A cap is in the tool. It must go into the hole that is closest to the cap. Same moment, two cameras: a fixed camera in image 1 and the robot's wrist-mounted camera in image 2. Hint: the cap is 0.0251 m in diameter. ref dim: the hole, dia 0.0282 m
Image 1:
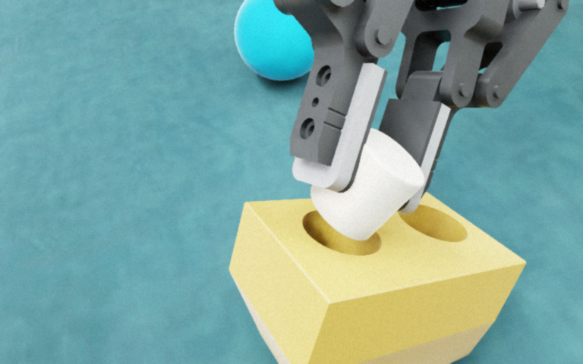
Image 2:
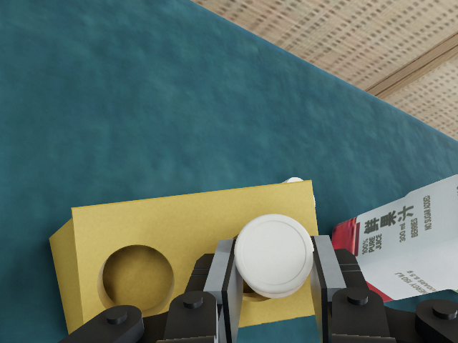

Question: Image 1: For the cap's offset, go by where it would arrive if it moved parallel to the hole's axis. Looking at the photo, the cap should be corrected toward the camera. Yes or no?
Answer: No

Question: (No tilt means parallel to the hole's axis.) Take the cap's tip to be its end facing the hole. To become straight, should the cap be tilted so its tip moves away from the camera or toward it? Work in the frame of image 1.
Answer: It should be tilted so its tip moves toward the camera.

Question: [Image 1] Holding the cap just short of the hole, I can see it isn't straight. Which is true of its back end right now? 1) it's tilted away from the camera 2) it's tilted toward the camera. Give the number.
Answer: 2

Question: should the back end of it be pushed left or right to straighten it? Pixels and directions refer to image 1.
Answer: left

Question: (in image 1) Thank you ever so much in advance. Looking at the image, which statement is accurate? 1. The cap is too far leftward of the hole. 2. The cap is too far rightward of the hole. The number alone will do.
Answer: 1

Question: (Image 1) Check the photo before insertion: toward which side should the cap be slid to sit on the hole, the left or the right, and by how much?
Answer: The right, 2 mm

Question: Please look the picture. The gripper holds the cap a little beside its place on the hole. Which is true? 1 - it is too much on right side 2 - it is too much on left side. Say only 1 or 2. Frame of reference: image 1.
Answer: 2
